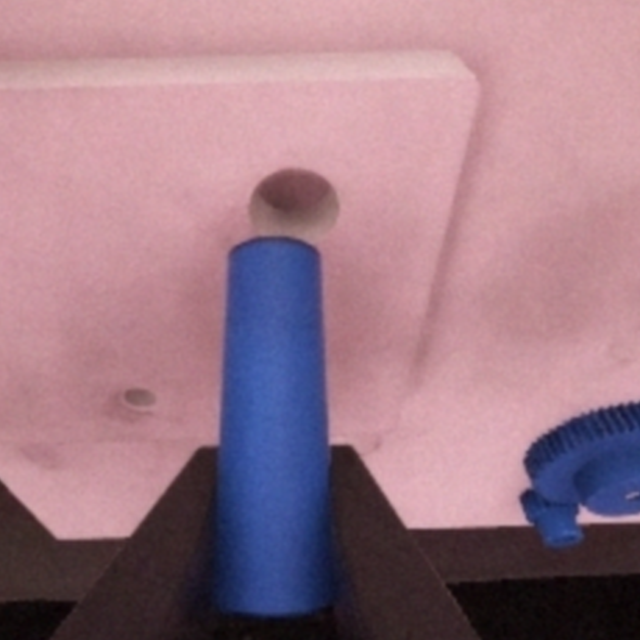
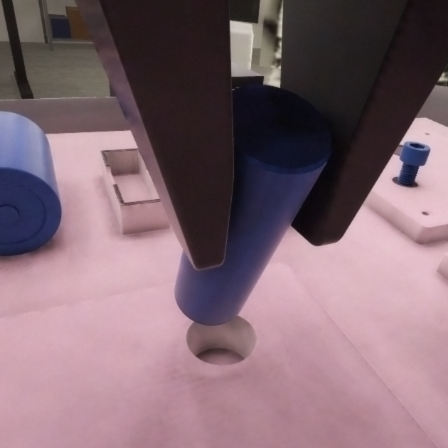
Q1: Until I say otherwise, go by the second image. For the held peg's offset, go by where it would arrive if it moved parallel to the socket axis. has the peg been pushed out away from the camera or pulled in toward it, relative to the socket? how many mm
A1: pulled in toward the camera, 1 mm

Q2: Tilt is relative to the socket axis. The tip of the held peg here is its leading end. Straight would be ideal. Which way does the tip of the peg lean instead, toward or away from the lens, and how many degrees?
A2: Away from the lens, 23.3°

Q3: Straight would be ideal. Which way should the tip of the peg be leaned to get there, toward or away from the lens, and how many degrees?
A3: Toward the lens, 23.3°

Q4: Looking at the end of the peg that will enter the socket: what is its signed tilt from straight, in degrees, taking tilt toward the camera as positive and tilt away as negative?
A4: -23.3°

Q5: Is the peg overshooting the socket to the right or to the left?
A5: left

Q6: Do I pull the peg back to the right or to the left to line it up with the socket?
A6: right

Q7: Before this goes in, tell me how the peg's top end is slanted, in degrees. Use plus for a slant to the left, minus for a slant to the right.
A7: -8.8°

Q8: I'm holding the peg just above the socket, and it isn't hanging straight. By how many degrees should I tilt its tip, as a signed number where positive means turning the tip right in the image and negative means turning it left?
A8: 8.8°
